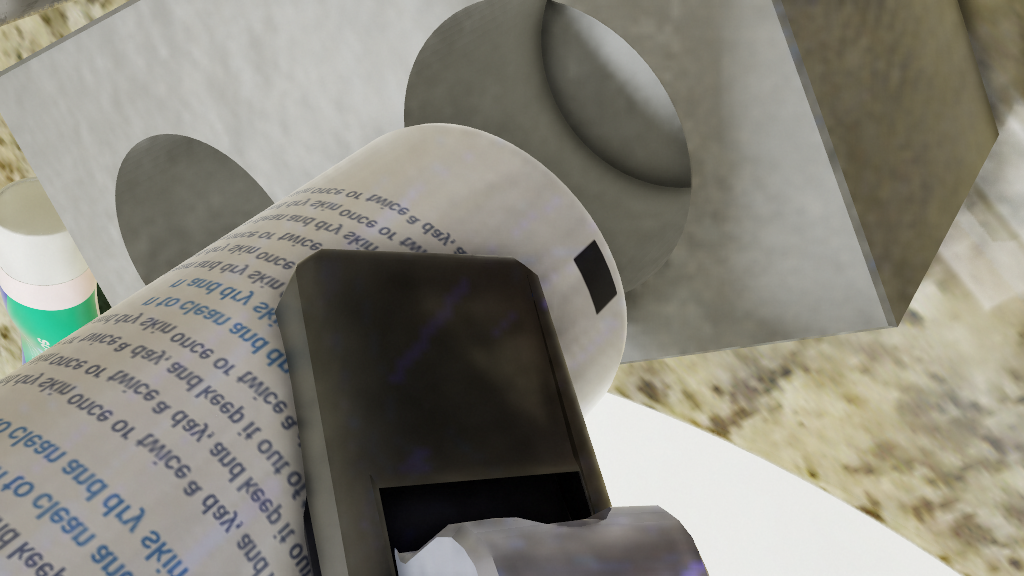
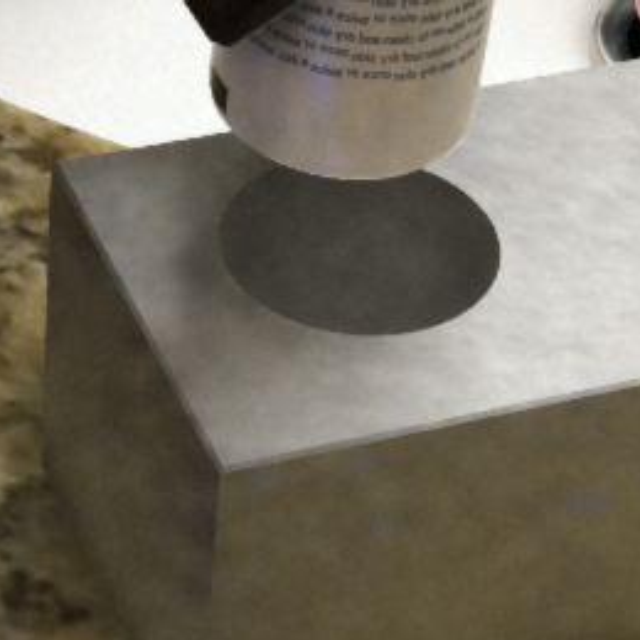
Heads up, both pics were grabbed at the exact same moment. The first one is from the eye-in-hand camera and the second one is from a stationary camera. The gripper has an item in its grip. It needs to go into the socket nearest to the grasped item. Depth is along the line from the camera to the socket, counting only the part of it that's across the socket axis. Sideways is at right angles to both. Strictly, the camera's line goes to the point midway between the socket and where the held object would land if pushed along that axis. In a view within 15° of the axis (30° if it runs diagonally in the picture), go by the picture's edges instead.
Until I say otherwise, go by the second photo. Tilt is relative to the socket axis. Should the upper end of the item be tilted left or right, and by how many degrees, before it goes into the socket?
Left, 2.4 degrees
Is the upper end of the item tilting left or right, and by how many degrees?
Right, 2.4 degrees
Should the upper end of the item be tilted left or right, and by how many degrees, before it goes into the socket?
Left, 2.4 degrees
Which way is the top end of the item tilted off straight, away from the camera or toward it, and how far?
Away from the camera, 2.1 degrees
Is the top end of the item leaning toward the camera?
No
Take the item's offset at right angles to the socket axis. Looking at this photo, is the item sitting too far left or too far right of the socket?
It's sitting too far left.
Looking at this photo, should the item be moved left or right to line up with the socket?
It should be moved right.
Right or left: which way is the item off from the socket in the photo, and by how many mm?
Left, 4.7 mm
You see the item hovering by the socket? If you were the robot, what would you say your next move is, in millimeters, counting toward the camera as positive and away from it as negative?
+4.3 mm
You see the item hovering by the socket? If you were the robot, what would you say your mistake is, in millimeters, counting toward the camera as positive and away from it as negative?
-4.3 mm
